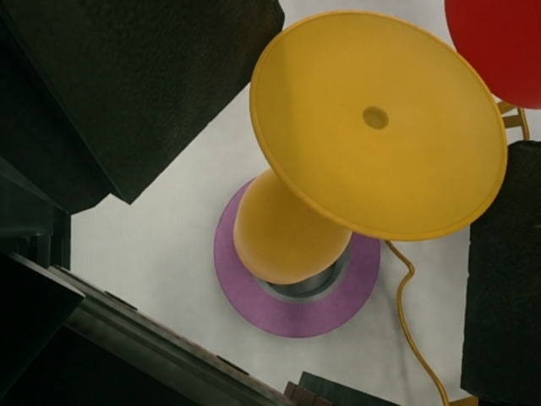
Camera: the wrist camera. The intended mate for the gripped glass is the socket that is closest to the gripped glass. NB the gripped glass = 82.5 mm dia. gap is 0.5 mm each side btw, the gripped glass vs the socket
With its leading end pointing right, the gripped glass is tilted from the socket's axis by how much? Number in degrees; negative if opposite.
-2
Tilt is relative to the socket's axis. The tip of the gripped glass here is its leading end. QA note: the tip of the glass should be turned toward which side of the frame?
Right
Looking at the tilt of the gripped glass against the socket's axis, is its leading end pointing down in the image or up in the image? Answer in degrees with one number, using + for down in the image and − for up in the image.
11
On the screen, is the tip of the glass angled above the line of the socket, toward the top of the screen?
No
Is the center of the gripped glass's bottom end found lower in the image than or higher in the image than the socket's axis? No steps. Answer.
higher
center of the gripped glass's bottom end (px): (282, 233)
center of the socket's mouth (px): (299, 248)
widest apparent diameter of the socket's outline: 97 px
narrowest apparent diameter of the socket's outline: 93 px
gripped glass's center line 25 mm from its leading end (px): (288, 226)
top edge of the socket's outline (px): (298, 201)
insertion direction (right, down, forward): [-0.09, 0.13, 0.99]
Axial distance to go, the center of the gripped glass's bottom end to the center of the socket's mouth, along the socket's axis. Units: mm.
Hard to tell from nearly end-on: roughly 0 to 21 mm. A side view would settle it.
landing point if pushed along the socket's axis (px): (281, 233)
